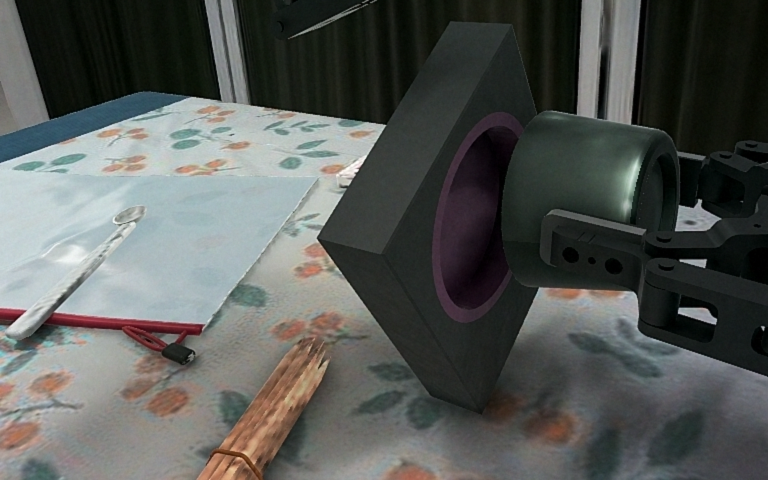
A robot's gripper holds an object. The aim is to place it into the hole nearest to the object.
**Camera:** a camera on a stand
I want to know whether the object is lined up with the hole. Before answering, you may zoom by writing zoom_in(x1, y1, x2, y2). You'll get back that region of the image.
zoom_in(290, 0, 740, 450)
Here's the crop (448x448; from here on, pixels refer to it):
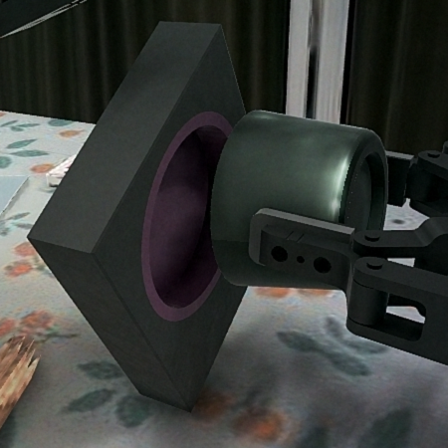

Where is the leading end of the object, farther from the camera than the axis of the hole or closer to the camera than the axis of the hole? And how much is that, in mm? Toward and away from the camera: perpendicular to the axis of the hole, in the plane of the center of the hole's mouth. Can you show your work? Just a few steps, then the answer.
Leading end at [251, 198], hole at [197, 218]
Gap along the axis ≈ 13.6 mm
Pushed straight in, it lands at [223, 193]
Its miss has a component of 21.0 px farther from the camera
Scale that way ≈ 0.95 px/mm
Offset = 21.0 / 0.95 = 22.1 mm
Answer: 22.1 mm farther

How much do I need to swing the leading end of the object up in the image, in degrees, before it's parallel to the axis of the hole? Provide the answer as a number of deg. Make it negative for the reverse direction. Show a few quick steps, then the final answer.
Leading end at [251, 198]
50 mm back along its center line: [366, 211]
If it were straight, that would be at [366, 219]
The difference has a component of 7.8 px up in the image
At about 2.49 px/mm, that's 7.8 / 2.49 = 3.1 mm
Its back end leans asin(3.1 / 50) = 4° that way, so its leading end points down in the image
Answer: 4

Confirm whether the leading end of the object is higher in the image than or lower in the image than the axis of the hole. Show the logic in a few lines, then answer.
Leading end at [251, 198], hole at [197, 218]
Gap along the axis ≈ 13.6 mm
Pushed straight in, it lands at [223, 193]
Its miss has a component of 28.8 px up in the image
Scale that way ≈ 2.28 px/mm
Offset = 28.8 / 2.28 = 12.6 mm
Answer: Higher

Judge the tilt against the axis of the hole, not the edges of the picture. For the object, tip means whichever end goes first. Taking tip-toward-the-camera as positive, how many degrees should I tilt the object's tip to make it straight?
3 degrees

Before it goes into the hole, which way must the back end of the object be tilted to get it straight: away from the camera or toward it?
The back end must be tilted 3° away from the camera.

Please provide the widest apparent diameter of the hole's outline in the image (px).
186

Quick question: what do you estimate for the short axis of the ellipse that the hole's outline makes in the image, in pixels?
80

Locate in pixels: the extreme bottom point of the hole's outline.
[178, 308]

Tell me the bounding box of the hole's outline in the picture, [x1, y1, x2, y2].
[149, 125, 236, 308]
